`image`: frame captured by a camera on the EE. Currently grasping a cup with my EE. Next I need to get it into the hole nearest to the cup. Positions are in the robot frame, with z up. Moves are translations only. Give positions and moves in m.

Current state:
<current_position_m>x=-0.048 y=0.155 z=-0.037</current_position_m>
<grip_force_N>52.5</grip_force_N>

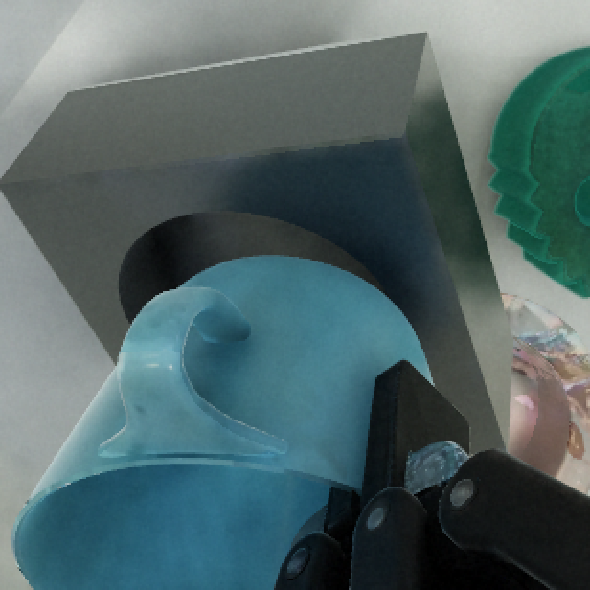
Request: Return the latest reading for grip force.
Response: 52.5 N
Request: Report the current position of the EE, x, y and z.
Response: x=-0.048 y=0.155 z=-0.037
